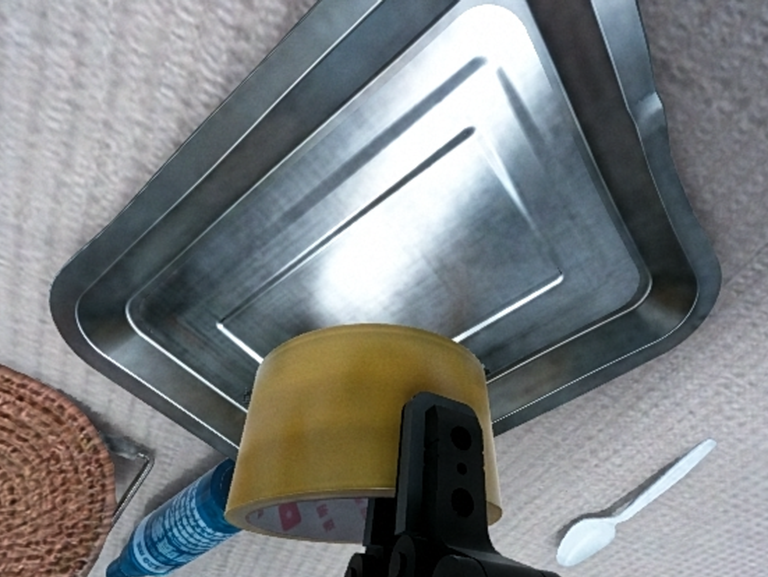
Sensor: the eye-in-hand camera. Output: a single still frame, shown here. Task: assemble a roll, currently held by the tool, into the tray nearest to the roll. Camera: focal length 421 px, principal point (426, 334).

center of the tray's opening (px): (380, 318)
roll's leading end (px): (372, 388)
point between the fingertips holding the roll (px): (425, 436)
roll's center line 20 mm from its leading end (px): (370, 435)
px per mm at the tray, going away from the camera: 1.9
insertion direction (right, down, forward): [-0.01, -0.57, 0.82]
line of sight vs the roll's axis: 62°
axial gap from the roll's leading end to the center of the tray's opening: 25.1 mm
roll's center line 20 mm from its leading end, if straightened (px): (367, 425)
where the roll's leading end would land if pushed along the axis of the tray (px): (377, 352)
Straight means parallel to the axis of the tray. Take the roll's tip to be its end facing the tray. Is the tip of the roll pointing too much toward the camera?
Yes
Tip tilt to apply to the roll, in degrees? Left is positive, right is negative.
-5°
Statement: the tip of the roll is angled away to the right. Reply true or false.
false
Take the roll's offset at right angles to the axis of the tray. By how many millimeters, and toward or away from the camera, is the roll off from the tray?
18.8 mm away from the camera.
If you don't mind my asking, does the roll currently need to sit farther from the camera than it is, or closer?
closer
